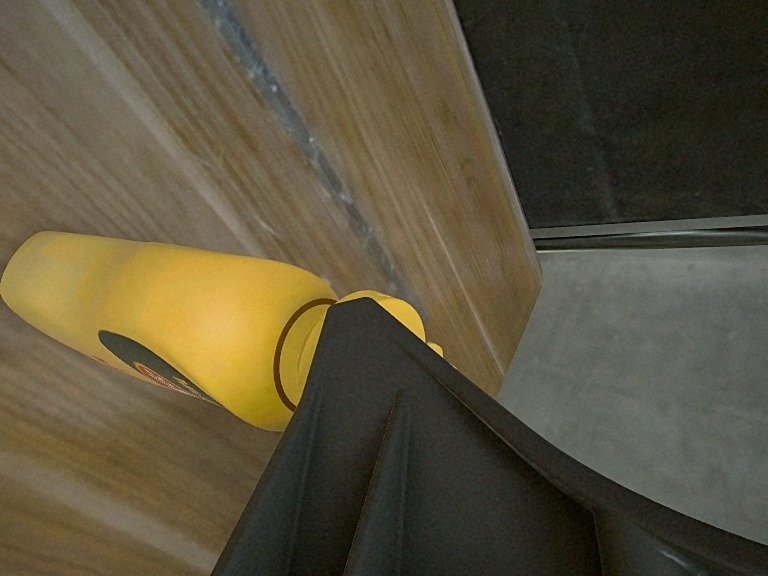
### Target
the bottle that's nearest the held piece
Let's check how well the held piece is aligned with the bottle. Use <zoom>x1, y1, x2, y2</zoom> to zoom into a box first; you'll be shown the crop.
<zoom>180, 180, 490, 490</zoom>
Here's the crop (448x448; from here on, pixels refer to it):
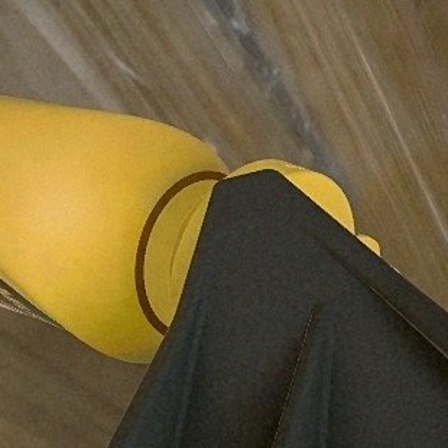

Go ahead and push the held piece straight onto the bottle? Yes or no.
No. Tilt the held piece's back end 9° toward the top of the picture, pivoting on its leading end. Shift the held piece 1.8 mm toward the bottom of the picture and 16.2 mm to the far side. Then slide it straight on.

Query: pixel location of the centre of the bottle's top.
(226, 261)

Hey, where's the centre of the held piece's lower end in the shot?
(251, 259)

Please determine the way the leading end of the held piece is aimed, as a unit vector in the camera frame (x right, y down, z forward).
[-0.73, -0.24, 0.64]

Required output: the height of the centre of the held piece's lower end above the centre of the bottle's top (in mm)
20.2 mm

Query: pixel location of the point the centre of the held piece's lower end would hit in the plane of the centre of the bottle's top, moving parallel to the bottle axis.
(179, 242)

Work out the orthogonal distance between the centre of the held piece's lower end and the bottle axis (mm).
16.3 mm

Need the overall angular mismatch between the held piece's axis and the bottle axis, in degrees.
9°
